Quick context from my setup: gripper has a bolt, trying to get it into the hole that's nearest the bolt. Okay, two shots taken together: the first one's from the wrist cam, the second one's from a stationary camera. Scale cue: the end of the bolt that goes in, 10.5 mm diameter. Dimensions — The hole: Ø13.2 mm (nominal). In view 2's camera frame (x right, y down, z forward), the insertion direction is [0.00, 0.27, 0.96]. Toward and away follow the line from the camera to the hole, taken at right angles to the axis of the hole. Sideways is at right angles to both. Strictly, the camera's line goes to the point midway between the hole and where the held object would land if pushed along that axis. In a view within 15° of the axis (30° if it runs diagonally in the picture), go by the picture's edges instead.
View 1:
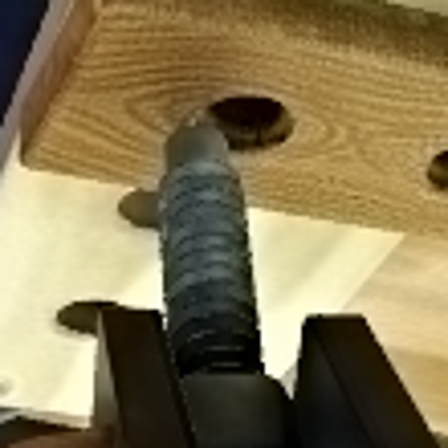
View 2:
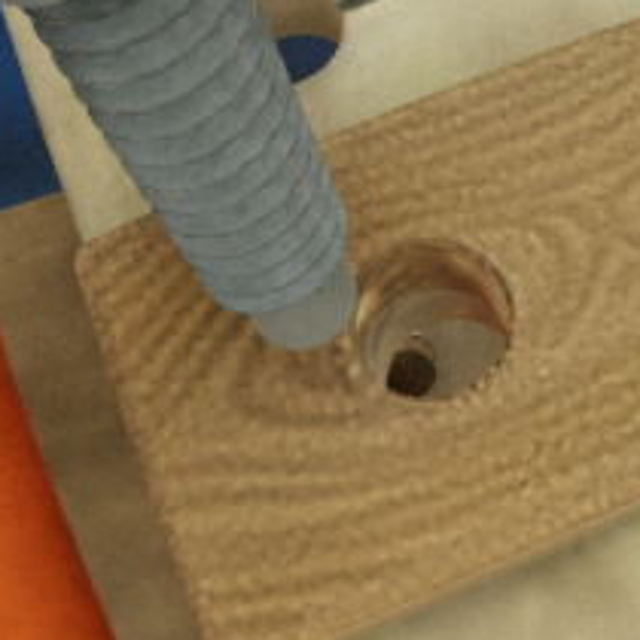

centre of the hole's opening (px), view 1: (243, 125)
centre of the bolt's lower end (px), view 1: (195, 144)
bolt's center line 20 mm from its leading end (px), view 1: (206, 263)
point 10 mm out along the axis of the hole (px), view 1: (247, 188)
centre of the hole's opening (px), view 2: (427, 318)
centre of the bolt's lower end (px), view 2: (306, 304)
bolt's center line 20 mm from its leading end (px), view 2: (219, 147)
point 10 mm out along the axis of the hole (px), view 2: (416, 270)
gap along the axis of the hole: 6.3 mm
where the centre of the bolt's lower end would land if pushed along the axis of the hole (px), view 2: (320, 331)
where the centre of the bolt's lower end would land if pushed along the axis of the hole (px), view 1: (193, 104)
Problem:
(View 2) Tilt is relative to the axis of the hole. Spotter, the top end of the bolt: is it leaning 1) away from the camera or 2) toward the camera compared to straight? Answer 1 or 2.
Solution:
1
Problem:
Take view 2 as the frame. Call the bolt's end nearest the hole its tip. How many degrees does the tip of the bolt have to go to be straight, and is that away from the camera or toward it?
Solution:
10°, away from the camera
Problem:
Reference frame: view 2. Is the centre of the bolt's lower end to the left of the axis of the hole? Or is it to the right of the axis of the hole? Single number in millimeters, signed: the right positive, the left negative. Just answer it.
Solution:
-8.5
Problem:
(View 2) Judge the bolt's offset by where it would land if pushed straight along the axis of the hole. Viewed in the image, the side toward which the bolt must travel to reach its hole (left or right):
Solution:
Right
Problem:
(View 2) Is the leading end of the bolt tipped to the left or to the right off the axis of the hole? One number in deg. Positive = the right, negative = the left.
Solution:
2
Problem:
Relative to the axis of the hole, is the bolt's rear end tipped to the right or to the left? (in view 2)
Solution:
left
